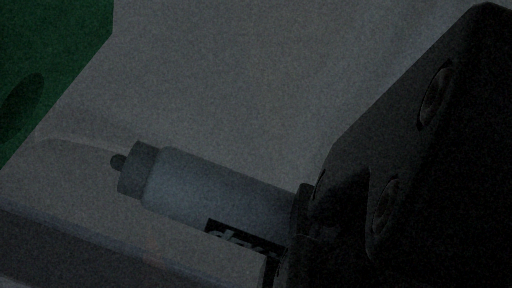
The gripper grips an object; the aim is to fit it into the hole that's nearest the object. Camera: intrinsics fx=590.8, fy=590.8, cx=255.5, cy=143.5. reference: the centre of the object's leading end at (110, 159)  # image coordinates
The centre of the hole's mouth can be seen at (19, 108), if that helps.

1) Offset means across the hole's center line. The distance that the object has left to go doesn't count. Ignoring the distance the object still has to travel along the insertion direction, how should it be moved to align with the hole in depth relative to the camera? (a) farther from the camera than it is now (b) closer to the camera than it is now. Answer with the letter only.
b
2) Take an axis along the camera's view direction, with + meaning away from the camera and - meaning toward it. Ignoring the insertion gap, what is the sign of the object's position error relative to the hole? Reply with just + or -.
+
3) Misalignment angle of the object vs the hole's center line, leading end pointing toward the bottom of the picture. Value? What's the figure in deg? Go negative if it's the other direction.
8
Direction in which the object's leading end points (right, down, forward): [-0.93, -0.36, -0.01]
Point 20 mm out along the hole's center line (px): (88, 146)
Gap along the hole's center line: 25.7 mm
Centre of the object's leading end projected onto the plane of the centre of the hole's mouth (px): (23, 110)
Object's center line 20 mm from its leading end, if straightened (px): (178, 197)
